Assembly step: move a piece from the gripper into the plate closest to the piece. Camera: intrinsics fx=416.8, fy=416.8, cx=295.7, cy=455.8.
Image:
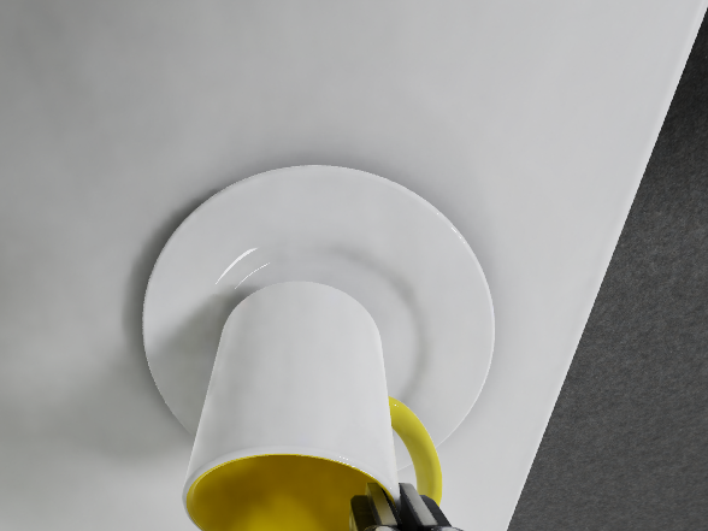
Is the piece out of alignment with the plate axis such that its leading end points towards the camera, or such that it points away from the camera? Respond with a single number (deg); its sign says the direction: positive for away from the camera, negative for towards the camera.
-9

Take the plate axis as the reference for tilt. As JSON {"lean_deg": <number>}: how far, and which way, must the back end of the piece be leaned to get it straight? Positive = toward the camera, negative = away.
{"lean_deg": 9}

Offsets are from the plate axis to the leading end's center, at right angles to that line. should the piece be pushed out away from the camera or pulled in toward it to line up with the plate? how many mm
pushed out away from the camera, 13.8 mm

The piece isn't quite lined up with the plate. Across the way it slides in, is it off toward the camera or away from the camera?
toward

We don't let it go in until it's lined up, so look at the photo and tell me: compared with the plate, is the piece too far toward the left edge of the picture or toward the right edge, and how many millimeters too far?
Toward the left edge, 7.4 mm

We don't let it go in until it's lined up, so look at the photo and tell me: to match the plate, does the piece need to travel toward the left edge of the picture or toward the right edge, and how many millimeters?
Toward the right edge, 7.4 mm

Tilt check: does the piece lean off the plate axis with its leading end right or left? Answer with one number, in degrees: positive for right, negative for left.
-4

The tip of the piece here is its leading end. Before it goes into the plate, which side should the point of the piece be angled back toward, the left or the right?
It should be angled back toward the right.
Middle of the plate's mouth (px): [312, 371]
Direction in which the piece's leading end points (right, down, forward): [0.05, -0.79, 0.61]
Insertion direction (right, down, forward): [0.09, -0.68, 0.73]
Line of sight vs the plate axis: 32°
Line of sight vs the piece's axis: 39°
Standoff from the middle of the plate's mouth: 7.2 mm
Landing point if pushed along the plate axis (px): [301, 346]
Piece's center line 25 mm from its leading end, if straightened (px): [296, 379]
